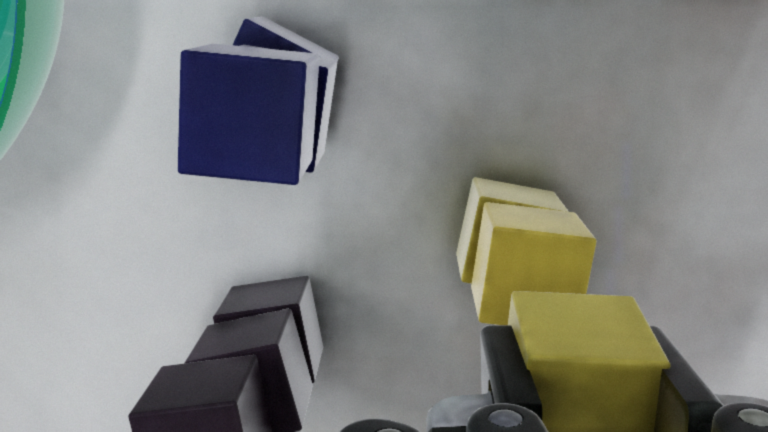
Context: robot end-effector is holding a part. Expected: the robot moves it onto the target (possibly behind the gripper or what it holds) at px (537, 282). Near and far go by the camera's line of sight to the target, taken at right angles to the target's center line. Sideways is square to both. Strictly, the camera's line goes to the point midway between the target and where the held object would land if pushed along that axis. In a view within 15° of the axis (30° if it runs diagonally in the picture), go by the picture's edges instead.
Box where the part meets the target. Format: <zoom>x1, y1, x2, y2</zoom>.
<zoom>380, 162, 650, 432</zoom>
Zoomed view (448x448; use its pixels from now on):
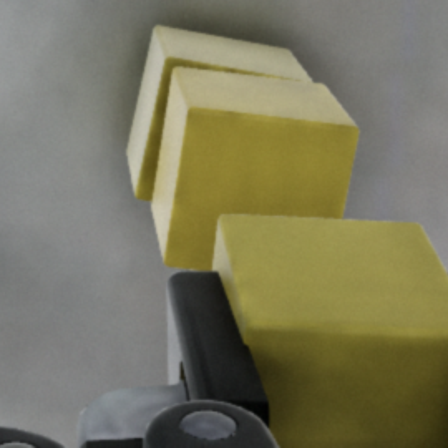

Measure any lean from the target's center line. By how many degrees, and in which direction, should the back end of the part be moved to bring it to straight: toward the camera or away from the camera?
7.2°, toward the camera

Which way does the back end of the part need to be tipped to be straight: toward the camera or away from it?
The back end needs to be tipped toward the camera.

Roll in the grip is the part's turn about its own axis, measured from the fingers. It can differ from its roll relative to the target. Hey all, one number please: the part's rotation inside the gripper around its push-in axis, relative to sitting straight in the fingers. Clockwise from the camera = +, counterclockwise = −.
3.0°

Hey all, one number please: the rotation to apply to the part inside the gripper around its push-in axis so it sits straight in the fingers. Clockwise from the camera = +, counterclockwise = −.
-3.0°

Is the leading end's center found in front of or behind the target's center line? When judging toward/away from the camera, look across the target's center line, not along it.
behind

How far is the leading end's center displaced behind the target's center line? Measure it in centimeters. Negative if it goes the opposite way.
0.43

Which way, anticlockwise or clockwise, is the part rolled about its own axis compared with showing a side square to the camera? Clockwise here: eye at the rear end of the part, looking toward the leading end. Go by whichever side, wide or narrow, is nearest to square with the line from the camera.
clockwise

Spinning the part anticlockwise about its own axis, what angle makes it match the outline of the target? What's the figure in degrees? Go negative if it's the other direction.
-4.1

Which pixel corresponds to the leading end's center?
(306, 303)

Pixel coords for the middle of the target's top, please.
(260, 199)

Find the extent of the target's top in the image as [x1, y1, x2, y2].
[162, 106, 362, 289]

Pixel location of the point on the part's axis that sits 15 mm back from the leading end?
(330, 371)

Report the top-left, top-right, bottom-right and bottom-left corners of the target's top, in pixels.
(188, 106), (362, 127), (330, 289), (162, 268)

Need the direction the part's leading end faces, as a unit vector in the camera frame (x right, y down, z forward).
[0.02, -0.39, 0.92]

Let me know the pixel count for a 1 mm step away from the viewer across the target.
6.3

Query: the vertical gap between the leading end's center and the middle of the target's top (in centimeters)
2.81 cm

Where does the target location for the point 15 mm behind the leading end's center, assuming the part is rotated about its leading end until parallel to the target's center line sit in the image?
(330, 356)

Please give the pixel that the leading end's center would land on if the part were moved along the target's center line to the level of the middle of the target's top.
(270, 224)
